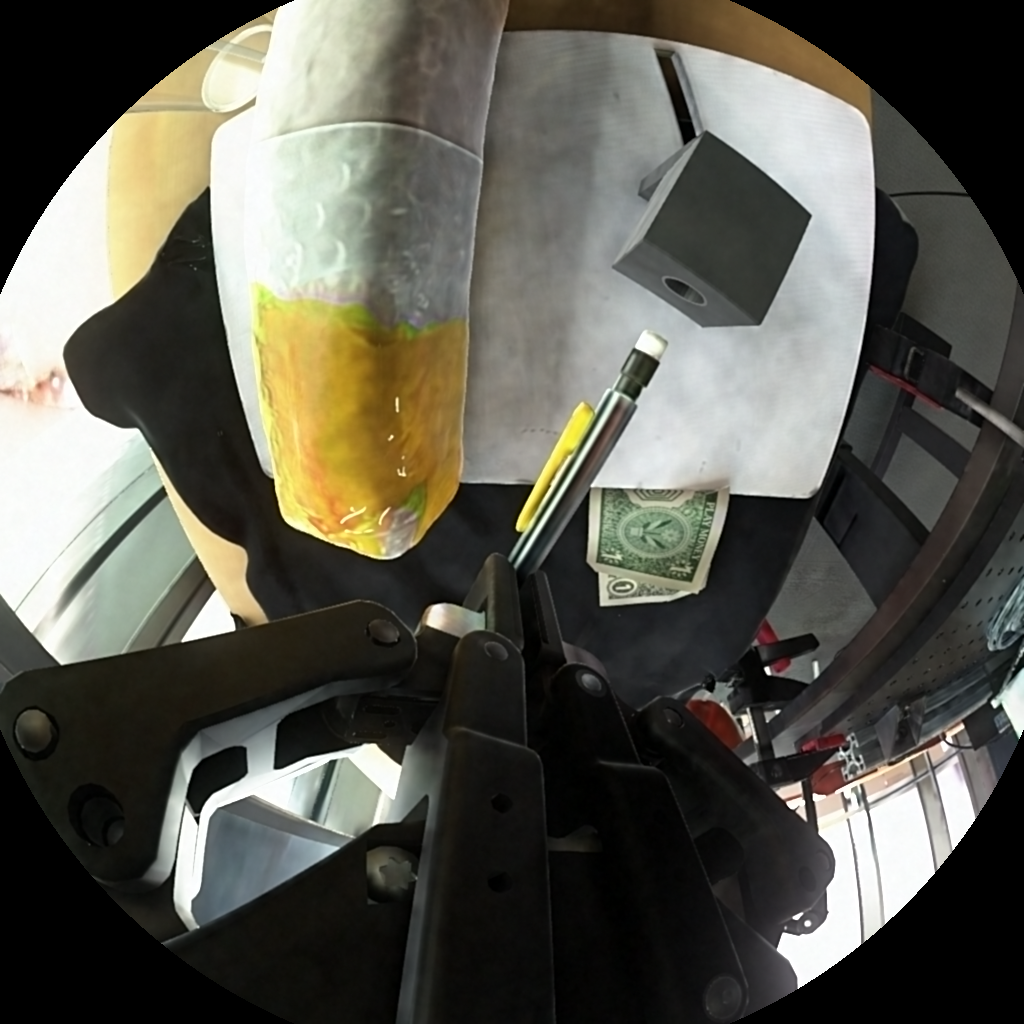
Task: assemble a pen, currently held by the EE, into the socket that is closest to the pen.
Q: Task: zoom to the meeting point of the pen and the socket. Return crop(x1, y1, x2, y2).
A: crop(550, 250, 770, 470)
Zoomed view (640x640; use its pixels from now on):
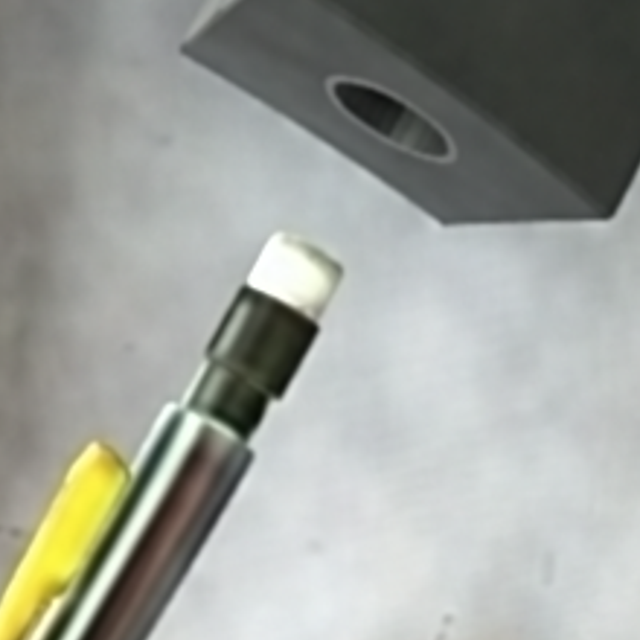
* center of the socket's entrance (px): [390, 119]
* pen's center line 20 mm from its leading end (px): [190, 465]
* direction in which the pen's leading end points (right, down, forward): [0.45, -0.81, -0.38]
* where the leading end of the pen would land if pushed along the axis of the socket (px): [383, 123]

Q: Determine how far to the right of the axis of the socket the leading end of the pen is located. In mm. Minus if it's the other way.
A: 0

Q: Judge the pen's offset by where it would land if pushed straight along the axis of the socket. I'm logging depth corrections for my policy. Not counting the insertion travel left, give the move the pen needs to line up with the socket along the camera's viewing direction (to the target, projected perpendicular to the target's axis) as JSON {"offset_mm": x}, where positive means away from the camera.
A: {"offset_mm": -2}

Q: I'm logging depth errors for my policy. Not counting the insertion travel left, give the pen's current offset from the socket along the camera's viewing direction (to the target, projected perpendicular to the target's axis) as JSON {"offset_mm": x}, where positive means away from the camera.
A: {"offset_mm": 2}
